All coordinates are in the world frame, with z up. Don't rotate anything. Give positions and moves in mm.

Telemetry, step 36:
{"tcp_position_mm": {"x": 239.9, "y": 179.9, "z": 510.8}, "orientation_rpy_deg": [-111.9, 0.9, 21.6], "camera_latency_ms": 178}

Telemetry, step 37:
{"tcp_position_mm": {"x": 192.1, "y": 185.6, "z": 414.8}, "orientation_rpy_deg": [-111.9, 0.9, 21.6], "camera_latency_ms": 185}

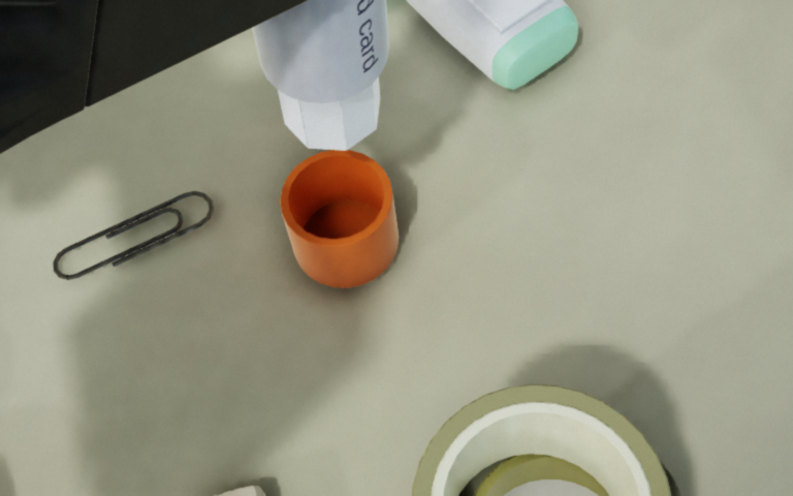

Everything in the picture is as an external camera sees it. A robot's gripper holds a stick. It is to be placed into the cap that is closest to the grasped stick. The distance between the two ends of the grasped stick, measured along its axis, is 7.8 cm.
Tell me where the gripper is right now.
{"x": 192.1, "y": 185.6, "z": 414.8}
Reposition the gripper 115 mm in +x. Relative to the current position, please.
{"x": 115.0, "y": 0.0, "z": 0.0}
